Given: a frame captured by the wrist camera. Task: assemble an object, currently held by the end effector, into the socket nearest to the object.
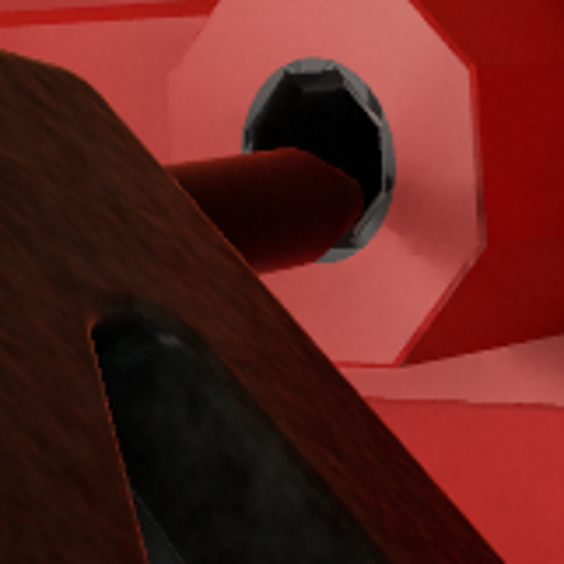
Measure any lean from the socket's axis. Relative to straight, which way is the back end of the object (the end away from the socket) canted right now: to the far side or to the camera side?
Camera side
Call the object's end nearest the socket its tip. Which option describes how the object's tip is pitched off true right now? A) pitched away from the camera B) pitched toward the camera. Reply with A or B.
A
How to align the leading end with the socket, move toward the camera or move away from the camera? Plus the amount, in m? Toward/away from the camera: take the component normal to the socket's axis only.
Away, 0.0033 m
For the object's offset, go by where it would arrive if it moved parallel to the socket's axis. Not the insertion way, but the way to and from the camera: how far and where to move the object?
3.3 mm farther from the camera
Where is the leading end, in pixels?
[344, 198]
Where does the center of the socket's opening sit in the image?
[316, 160]
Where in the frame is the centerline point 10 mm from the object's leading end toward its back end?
[251, 214]
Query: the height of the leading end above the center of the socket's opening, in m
0.0019 m
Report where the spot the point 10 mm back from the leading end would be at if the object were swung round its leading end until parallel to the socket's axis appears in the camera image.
[211, 216]
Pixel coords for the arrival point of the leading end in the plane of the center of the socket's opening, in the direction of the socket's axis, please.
[368, 195]
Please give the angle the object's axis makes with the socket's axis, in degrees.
14 deg
